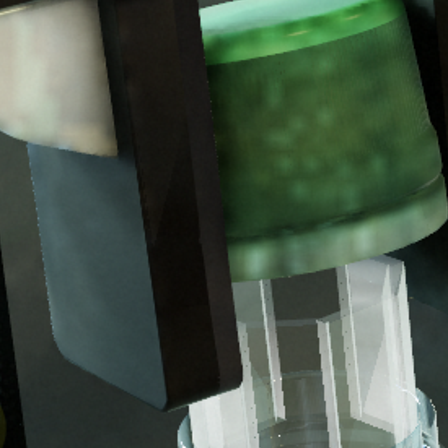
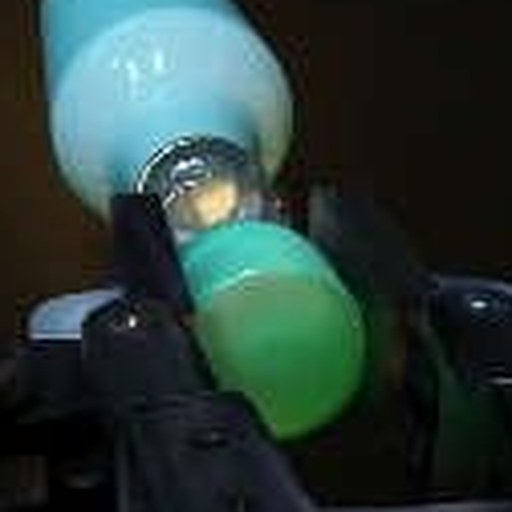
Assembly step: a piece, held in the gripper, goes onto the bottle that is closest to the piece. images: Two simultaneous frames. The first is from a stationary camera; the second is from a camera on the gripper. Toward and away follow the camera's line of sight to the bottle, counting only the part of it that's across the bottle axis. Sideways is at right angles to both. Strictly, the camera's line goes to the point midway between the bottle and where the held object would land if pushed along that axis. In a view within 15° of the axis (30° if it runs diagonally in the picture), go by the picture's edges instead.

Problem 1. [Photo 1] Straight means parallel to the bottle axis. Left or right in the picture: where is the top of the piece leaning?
Left
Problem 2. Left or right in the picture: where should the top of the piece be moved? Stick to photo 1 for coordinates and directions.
Right
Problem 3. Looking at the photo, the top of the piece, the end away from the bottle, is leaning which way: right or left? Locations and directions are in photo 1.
left
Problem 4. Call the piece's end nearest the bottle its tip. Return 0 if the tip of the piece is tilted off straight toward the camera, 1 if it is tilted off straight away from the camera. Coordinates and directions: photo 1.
0
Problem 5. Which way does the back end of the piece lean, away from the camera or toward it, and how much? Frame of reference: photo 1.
Away from the camera, 9 degrees.
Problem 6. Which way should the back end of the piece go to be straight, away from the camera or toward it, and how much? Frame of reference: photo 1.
Toward the camera, 9 degrees.
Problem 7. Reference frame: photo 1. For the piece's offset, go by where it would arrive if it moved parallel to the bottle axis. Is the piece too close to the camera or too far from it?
Too close
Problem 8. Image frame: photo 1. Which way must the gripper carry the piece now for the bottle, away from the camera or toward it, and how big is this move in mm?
Away from the camera, 1.0 mm.
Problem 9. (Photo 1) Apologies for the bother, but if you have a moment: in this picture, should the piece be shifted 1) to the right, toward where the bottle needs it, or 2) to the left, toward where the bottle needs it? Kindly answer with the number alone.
2
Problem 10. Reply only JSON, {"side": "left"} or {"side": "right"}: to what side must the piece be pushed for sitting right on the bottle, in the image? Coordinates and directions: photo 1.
{"side": "left"}
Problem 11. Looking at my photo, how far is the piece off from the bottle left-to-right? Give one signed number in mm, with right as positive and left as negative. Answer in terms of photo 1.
+1.5 mm
